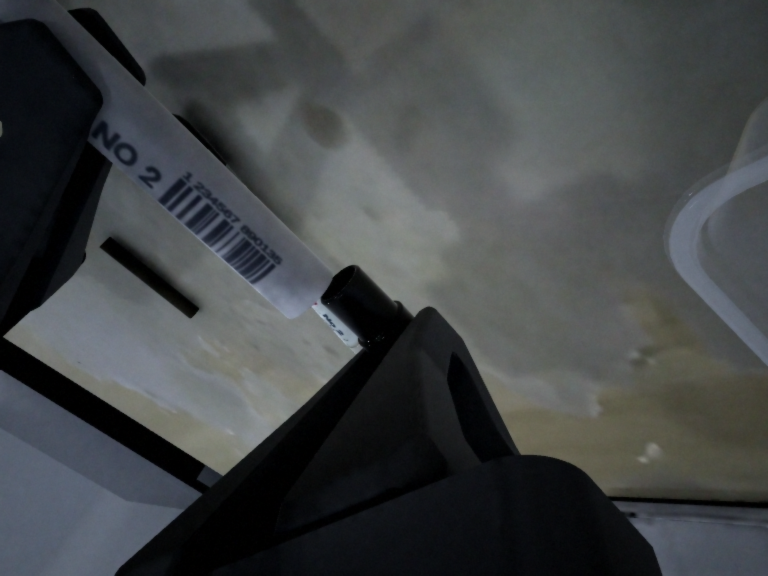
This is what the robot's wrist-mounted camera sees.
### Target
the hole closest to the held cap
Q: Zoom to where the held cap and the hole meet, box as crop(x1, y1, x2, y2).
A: crop(270, 220, 430, 380)
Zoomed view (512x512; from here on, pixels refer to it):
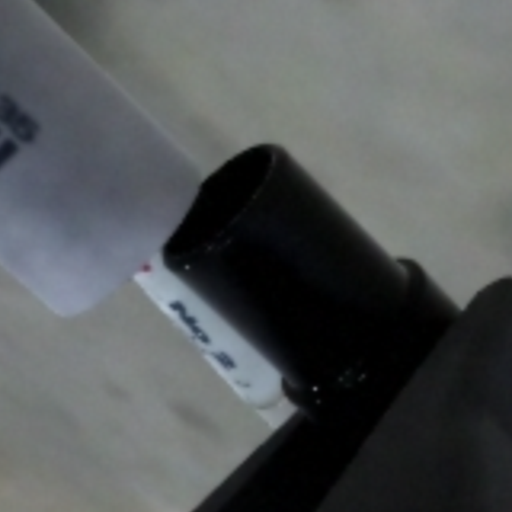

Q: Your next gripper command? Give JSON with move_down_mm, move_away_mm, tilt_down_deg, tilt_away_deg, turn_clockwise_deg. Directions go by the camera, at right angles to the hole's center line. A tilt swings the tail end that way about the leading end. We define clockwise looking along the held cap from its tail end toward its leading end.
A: {"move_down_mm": 6.1, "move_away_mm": -0.2, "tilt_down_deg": 0, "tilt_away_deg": -1, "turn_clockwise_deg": 0}

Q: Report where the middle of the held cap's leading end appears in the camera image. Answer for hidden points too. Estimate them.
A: (218, 200)

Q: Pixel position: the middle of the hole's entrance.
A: (128, 238)

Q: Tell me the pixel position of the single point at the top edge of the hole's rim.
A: (190, 174)

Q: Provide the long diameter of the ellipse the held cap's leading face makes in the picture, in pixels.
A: 169 px

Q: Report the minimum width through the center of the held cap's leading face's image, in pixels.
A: 55 px

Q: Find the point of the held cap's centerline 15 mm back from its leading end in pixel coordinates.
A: (357, 335)

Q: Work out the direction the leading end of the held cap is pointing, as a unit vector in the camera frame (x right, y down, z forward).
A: [-0.65, -0.66, -0.39]

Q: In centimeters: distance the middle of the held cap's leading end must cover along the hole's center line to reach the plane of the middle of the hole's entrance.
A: 0.3 cm

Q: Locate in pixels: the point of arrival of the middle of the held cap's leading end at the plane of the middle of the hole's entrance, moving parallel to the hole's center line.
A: (189, 173)

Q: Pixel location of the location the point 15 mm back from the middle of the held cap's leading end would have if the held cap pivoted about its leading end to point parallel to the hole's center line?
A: (357, 336)
